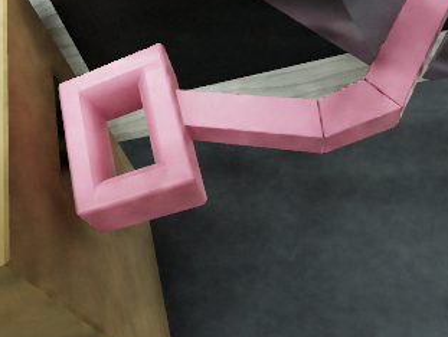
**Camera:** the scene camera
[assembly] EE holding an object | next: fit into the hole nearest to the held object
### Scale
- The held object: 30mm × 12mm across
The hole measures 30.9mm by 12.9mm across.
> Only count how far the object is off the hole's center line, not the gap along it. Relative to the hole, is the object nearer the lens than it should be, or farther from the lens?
Nearer

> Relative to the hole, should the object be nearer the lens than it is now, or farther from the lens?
Farther

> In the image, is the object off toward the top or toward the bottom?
Bottom

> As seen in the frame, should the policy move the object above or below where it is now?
Above
